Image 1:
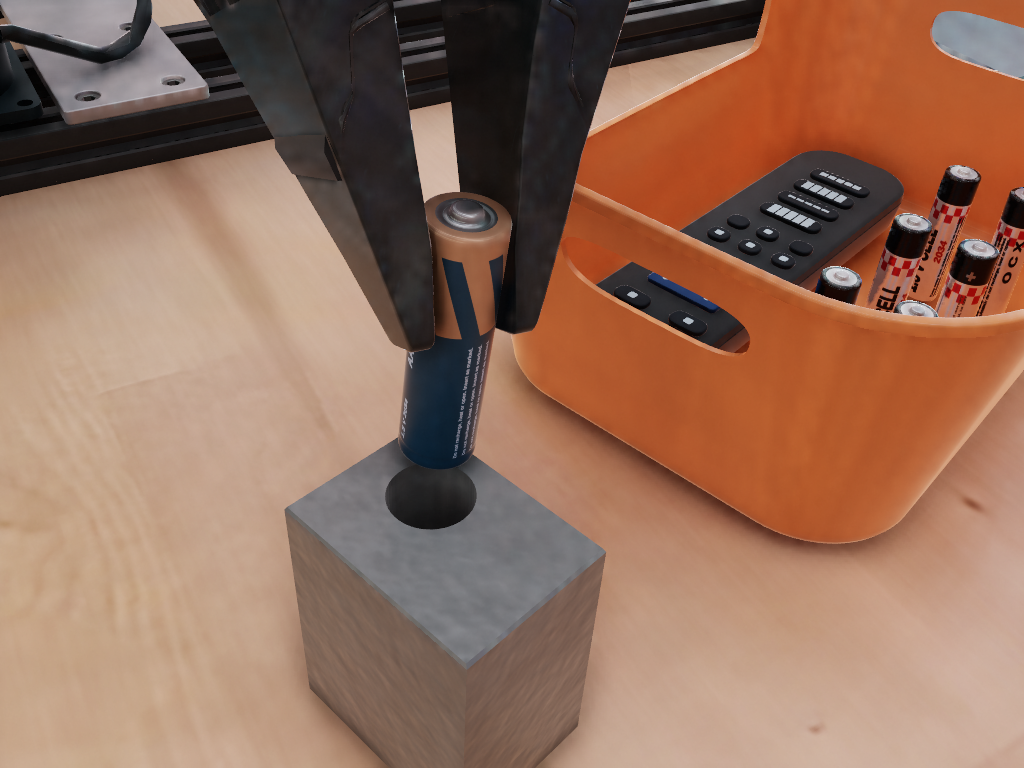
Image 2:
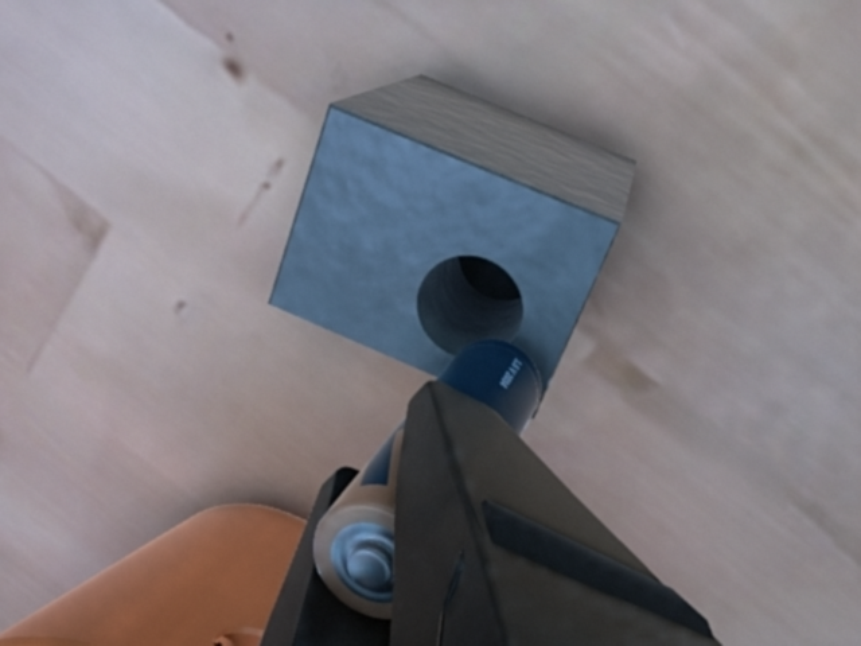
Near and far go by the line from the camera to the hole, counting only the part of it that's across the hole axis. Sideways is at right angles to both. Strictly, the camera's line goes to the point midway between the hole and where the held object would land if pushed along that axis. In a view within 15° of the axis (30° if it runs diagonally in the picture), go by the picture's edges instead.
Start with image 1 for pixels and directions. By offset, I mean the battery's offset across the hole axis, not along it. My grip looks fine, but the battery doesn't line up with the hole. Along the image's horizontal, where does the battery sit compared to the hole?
To the right of it.
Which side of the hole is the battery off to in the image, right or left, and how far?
Right, 1.0 mm
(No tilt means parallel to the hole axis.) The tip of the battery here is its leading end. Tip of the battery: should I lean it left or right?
Right.
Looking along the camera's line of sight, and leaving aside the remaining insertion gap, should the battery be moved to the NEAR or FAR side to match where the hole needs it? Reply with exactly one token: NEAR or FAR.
NEAR
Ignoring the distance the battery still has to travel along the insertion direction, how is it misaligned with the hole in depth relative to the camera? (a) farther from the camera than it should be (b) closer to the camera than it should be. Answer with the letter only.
a
